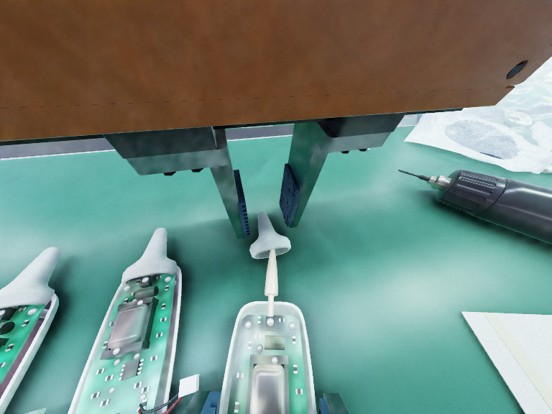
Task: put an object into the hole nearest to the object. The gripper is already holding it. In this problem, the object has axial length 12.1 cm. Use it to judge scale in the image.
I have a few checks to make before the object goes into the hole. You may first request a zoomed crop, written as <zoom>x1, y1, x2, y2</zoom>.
<zoom>230, 210, 330, 310</zoom>
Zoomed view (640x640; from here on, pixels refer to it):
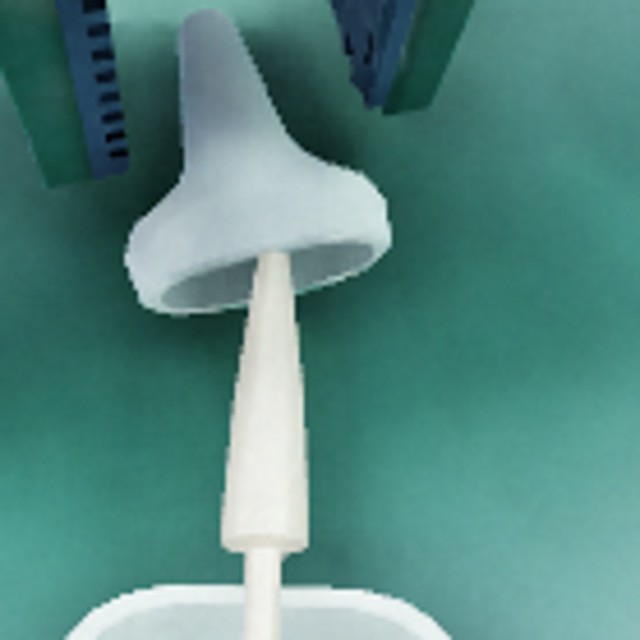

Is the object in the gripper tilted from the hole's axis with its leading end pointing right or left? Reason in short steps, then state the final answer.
Leading end at [273, 257]
30 mm back along its center line: [261, 625]
If it were straight, that would be at [368, 609]
The difference has a component of 107.4 px left
At about 13.35 px/mm, that's 107.4 / 13.35 = 8.0 mm
Its rear end leans asin(8.0 / 30) = 15° that way, so its leading end points right
So: right

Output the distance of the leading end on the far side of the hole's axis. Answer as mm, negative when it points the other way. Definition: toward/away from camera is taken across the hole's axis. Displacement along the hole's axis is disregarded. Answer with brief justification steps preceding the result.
Leading end at [273, 257], hole at [269, 274]
Gap along the axis ≈ 1.8 mm
Pushed straight in, it lands at [269, 240]
Its miss has a component of 32.4 px towards the camera
Scale that way ≈ 4.74 px/mm
Offset = 32.4 / 4.74 = 6.8 mm
So: -6.8
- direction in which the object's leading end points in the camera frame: [0.02, -0.75, 0.66]
